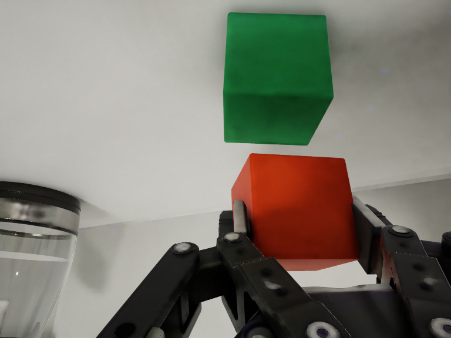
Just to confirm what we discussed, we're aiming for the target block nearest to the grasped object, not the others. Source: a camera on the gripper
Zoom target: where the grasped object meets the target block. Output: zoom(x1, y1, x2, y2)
zoom(130, 30, 400, 300)
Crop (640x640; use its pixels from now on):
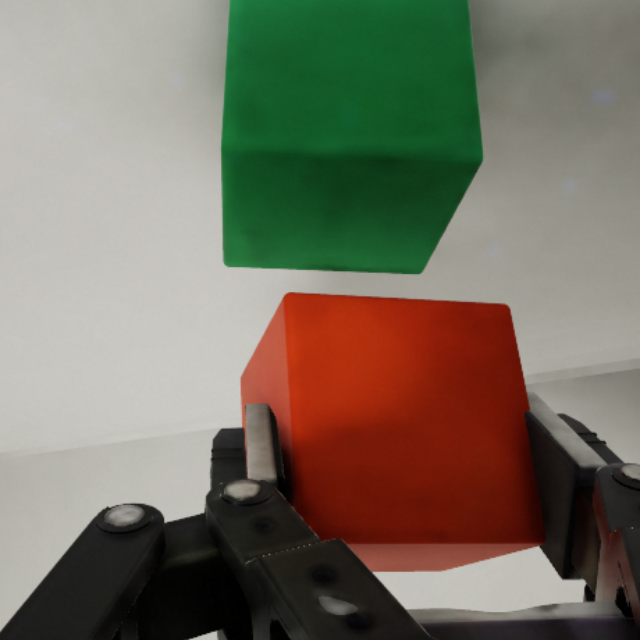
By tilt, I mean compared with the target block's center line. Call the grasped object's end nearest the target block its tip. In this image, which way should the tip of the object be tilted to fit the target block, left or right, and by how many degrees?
Right, 4.5 degrees
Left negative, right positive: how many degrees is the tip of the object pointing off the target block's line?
-4.5°
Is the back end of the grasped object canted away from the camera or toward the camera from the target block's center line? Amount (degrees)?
Toward, 1.5°
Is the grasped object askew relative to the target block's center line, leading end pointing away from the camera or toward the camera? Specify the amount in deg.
Away, 1.5°
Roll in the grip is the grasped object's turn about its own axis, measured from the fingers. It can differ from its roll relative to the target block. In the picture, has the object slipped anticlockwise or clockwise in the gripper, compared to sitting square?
clockwise
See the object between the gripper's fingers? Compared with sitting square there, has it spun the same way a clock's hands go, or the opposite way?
It has spun the same way as a clock's hands, by 12.5°.
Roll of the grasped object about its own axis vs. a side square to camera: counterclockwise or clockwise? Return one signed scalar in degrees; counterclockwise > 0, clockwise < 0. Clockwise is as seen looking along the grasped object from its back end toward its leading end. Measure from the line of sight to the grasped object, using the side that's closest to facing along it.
-21.4
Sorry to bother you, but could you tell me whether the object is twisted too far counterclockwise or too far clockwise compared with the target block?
Clockwise
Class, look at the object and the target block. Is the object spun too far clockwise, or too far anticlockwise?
clockwise
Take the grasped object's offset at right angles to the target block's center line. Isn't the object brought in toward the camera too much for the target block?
No
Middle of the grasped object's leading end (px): (361, 341)
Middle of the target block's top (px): (335, 222)
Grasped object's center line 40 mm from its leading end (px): (380, 513)
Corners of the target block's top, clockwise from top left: (219, 150), (487, 160), (422, 277), (222, 269)
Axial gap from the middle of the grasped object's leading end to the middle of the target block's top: 18.7 mm
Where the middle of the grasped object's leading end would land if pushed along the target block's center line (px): (359, 270)
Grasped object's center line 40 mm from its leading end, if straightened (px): (365, 514)
